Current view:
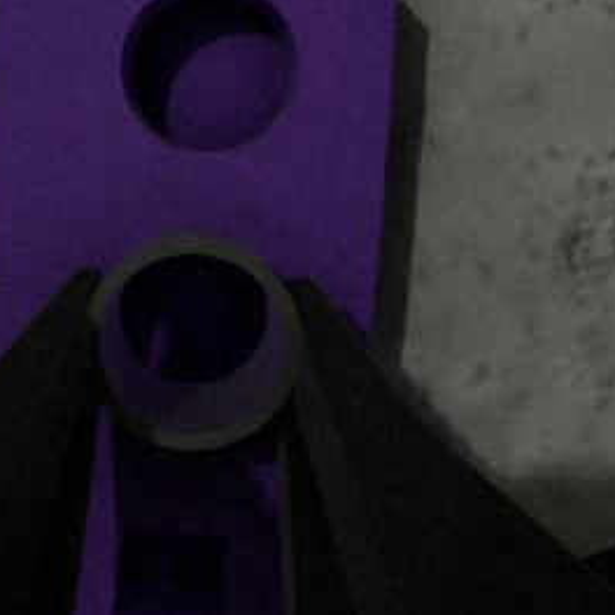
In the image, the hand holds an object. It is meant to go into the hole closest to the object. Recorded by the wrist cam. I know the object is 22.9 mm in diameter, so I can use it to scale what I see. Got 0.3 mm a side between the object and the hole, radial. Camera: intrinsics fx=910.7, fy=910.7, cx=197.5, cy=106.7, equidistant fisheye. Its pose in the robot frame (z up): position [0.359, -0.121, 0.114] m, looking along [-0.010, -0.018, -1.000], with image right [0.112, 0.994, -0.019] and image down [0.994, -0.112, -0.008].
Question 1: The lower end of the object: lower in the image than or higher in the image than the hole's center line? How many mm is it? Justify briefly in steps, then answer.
Leading end at (193,311), hole at (189,342)
Gap along the axis ≈ 3.2 mm
Pushed straight in, it lands at (193,306)
Its miss has a component of 36.1 px toward the top of the picture
Scale that way ≈ 7.19 px/mm
Offset = 36.1 / 7.19 = 5.0 mm
Final answer: Higher, 5.0 mm

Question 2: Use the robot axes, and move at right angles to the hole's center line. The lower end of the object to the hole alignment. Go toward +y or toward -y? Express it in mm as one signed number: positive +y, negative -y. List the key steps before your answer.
Move to the right ≈ -0.6 mm, along [0.11, 0.99, 0.00]
Move toward the bottom of the picture ≈ 5.0 mm, along [0.99, -0.11, 0.00]
y: -0.6 × 0.99 + 5.0 × -0.11 = -1.1 mm
Final answer: -1.1

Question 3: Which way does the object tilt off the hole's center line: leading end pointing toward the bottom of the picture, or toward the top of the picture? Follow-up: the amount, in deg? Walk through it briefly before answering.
Leading end at (193,311)
20 mm back along its center line: (192,338)
If it were straight, that would be at (188,351)
The difference has a component of 12.0 px toward the top of the picture
At about 8.82 px/mm, that's 12.0 / 8.82 = 1.4 mm
Its tail end leans asin(1.4 / 20) = 4° that way, so its leading end points toward the bottom of the picture
Final answer: Down, 4°

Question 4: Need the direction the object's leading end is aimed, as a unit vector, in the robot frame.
[0.07, -0.02, -1.00]

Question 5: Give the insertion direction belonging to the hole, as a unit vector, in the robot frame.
[0.00, 0.00, -1.00]

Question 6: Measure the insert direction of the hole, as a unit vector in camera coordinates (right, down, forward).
[0.02, 0.01, 1.00]

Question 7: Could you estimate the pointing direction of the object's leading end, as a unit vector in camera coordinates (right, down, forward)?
[0.00, 0.08, 1.00]

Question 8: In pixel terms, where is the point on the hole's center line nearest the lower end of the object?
(188,348)

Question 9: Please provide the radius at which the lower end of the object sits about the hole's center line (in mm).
5.1 mm
